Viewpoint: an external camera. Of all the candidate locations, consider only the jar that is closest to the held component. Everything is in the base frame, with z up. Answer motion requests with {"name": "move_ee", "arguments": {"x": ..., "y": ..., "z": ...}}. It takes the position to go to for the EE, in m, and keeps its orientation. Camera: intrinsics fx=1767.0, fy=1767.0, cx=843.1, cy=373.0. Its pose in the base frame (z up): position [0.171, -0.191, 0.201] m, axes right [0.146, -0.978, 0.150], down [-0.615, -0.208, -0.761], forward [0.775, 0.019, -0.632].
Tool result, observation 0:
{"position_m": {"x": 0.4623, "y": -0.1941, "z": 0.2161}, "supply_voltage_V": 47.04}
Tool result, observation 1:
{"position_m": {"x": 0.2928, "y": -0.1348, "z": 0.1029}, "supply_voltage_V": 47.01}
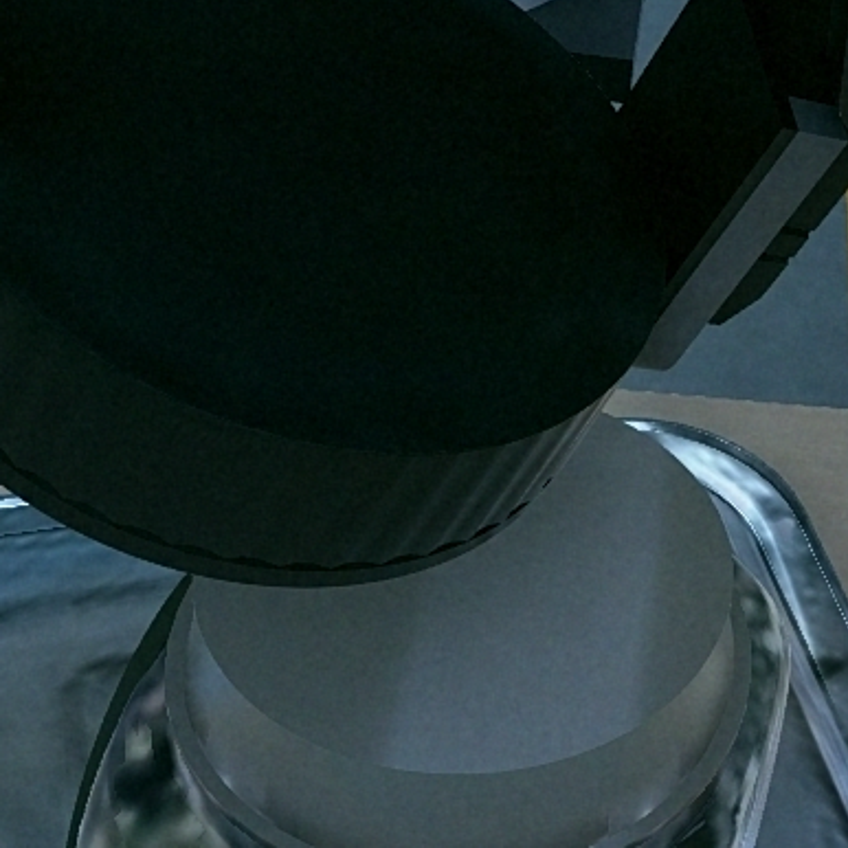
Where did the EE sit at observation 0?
{"x": 0.4623, "y": -0.1941, "z": 0.2161}
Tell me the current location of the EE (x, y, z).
{"x": 0.2928, "y": -0.1348, "z": 0.1029}
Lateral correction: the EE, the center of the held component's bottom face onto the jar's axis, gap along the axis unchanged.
{"name": "move_ee", "arguments": {"x": 0.2978, "y": -0.1536, "z": 0.1029}}
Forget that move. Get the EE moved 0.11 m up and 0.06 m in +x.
{"name": "move_ee", "arguments": {"x": 0.3528, "y": -0.1348, "z": 0.2129}}
